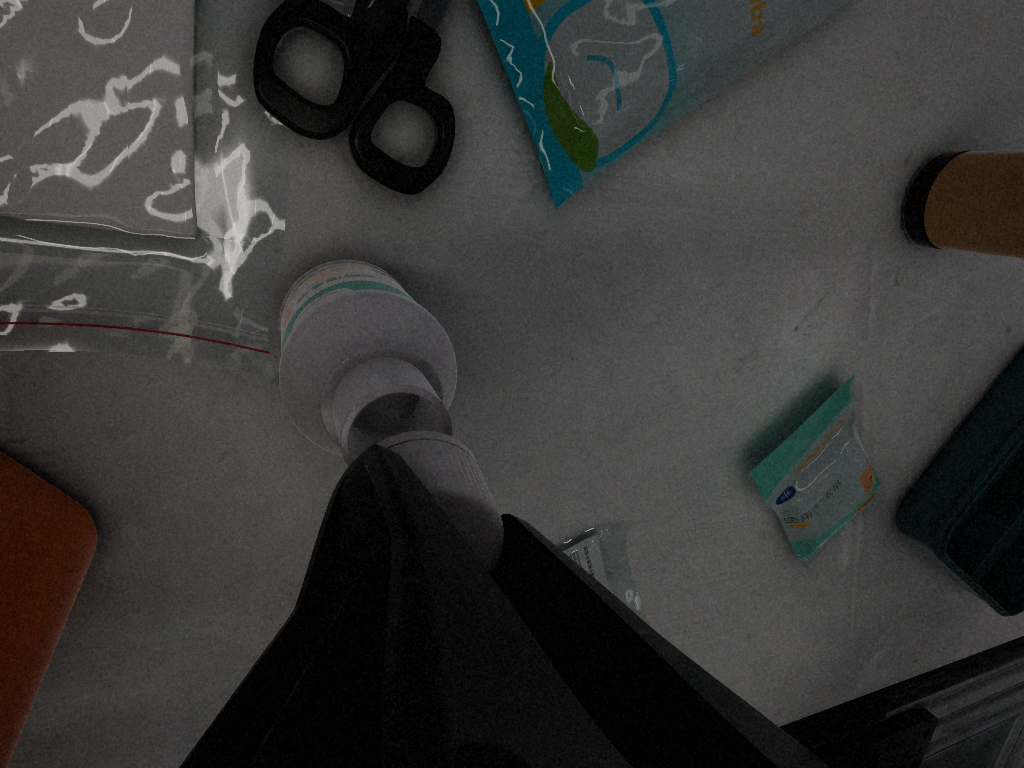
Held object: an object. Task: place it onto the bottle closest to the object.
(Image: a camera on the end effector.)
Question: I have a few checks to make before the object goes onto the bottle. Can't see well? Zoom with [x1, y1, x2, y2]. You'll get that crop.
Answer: [270, 290, 600, 620]
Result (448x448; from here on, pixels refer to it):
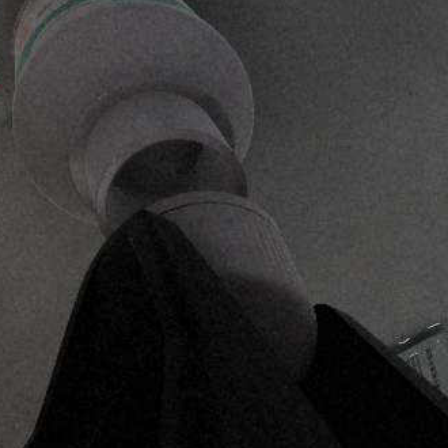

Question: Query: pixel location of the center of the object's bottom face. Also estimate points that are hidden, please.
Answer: [196, 269]

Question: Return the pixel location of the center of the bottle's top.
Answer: [174, 200]

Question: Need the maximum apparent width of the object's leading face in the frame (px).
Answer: 187 px

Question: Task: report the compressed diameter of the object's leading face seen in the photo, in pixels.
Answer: 147 px

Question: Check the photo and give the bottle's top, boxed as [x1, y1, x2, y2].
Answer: [94, 128, 248, 268]

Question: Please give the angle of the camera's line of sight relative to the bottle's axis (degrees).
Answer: 27°

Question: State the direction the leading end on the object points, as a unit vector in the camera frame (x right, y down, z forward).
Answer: [-0.31, -0.43, 0.85]

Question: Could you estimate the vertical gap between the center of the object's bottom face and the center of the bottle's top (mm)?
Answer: 2.7 mm

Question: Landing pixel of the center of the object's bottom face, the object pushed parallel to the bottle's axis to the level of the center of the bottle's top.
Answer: [192, 261]

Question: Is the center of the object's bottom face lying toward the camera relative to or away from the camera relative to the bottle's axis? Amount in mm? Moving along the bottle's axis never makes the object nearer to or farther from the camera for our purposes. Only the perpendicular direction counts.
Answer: Away, 11.1 mm

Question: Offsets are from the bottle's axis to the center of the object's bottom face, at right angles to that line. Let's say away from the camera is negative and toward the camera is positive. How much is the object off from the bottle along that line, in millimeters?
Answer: -11.1 mm

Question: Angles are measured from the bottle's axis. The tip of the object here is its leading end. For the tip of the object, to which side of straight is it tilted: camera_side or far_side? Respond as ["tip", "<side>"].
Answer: ["tip", "camera_side"]

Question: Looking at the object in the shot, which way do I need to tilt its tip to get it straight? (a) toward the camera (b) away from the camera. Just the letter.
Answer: b

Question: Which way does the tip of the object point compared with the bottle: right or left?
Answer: Right

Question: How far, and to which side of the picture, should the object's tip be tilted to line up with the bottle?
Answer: 4° to the left

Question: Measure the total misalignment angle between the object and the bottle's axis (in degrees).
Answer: 6°
